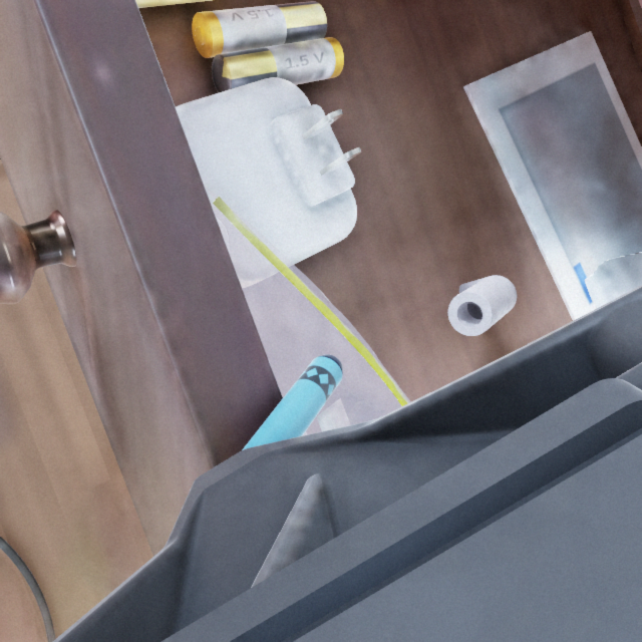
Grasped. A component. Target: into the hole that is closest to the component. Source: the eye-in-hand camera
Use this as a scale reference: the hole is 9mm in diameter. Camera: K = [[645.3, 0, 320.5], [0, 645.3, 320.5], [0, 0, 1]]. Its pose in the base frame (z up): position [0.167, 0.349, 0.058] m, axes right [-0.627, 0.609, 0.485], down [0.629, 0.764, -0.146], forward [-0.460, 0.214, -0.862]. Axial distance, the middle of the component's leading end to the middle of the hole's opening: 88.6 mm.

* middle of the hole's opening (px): [469, 314]
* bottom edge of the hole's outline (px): [468, 326]
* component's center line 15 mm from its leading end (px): [302, 403]
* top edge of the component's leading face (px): [330, 351]
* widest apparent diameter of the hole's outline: 26 px
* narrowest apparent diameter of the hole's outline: 24 px
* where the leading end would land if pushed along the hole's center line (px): [454, 292]

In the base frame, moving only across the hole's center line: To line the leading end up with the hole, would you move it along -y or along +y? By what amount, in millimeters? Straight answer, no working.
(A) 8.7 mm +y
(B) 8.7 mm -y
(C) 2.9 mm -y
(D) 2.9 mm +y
A

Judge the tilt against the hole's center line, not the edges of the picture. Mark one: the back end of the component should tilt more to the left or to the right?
left

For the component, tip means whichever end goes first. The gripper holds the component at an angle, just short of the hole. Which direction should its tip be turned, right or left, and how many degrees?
Right, 2 degrees

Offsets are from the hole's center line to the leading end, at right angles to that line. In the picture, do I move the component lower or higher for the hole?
Move it lower in the picture.

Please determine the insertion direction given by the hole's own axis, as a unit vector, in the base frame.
[-0.84, 0.31, -0.45]

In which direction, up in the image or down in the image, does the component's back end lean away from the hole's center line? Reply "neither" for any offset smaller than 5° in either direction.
down

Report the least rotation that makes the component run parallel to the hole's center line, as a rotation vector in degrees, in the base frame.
[6, -8, -16]
